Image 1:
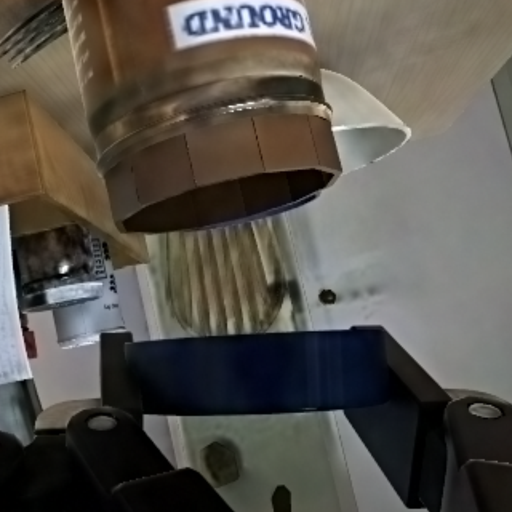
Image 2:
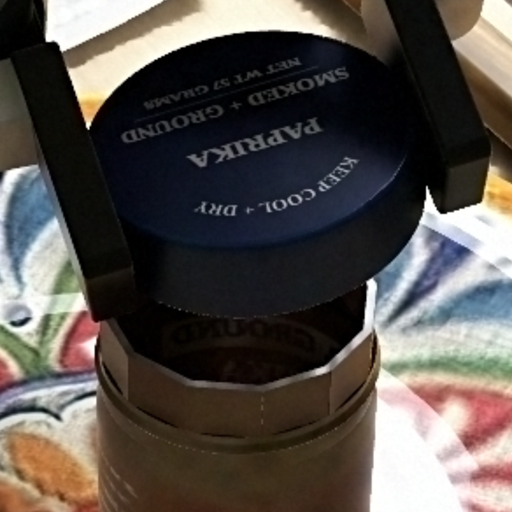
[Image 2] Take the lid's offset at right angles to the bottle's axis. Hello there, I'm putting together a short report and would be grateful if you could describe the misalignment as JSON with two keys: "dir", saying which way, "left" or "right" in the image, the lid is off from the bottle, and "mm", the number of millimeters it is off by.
{"dir": "right", "mm": 2.8}
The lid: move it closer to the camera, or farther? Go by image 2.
Farther
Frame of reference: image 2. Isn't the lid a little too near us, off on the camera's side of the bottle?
Yes
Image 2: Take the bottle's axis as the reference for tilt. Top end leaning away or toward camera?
toward
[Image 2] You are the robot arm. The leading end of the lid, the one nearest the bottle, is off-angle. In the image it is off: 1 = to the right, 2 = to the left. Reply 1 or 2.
1
